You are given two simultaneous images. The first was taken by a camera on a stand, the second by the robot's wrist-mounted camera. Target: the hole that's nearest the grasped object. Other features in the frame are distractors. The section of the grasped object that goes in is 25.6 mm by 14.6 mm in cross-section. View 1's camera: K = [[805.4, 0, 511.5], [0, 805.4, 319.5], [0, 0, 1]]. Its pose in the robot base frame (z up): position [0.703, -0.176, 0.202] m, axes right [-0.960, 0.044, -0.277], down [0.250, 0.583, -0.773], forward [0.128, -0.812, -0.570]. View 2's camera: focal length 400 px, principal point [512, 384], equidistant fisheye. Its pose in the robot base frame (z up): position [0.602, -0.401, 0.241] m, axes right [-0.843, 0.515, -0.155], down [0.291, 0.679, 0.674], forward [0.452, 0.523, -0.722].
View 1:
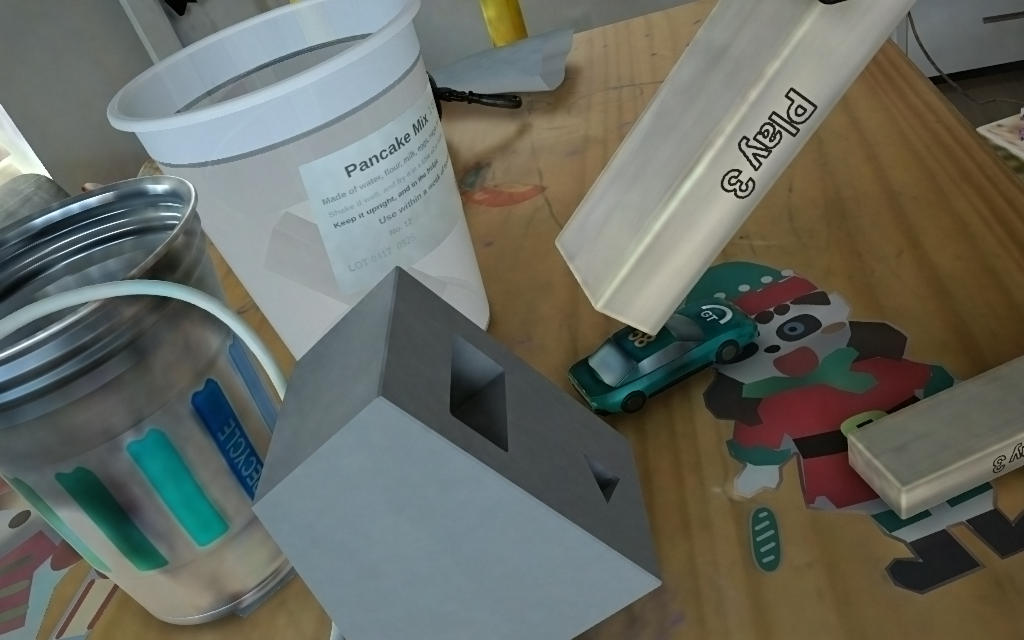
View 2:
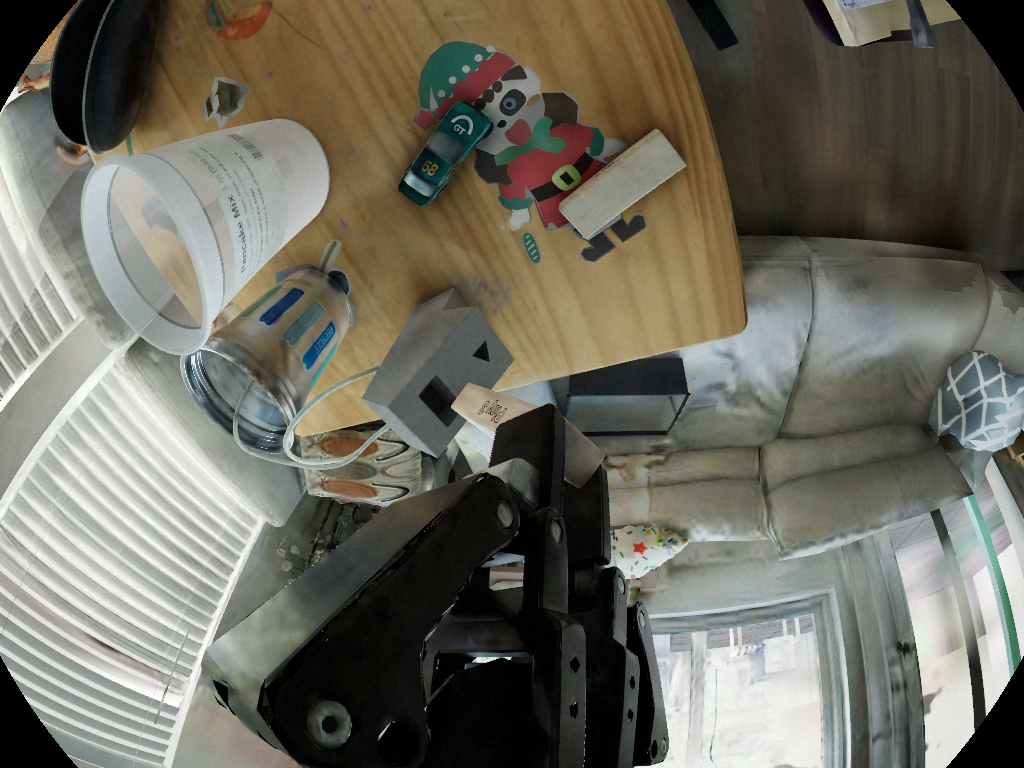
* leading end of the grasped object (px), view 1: [601, 288]
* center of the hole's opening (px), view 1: [479, 389]
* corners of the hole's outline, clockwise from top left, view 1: [452, 330], [504, 369], [508, 454], [449, 413]
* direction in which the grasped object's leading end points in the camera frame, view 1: [-0.53, 0.77, 0.36]
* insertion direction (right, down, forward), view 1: [-0.70, 0.60, 0.39]
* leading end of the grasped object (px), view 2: [478, 409]
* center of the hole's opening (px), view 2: [441, 401]
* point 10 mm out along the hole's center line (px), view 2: [451, 403]
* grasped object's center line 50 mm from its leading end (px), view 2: [531, 434]
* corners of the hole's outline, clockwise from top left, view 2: [436, 374], [464, 407], [447, 427], [417, 395]
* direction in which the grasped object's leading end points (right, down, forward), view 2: [-0.46, -0.13, 0.88]
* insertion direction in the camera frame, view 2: [-0.66, -0.08, 0.75]
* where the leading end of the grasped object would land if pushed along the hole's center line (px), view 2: [441, 401]
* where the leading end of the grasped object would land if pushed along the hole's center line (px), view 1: [478, 388]

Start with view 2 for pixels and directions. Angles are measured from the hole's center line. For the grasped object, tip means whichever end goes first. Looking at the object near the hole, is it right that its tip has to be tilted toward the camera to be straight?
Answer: Yes

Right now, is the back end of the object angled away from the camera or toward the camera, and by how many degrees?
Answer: Toward the camera, 12.7 degrees

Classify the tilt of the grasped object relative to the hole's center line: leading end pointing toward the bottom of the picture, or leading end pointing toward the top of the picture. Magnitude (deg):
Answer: up, 5.9°

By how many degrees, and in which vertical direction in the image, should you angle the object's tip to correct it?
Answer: 5.9° down

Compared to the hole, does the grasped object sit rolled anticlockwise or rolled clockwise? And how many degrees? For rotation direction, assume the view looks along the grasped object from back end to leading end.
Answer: anticlockwise, 8.3°

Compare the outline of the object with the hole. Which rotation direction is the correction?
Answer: Clockwise

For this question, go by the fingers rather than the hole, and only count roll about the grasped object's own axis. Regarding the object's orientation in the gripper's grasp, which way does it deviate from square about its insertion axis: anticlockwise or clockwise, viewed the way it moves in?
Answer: Anticlockwise

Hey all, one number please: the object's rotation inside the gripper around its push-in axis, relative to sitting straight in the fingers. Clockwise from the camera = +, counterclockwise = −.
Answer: -7.2°

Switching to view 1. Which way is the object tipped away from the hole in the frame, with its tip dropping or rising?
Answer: dropping

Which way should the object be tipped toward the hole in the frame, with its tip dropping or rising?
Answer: rising
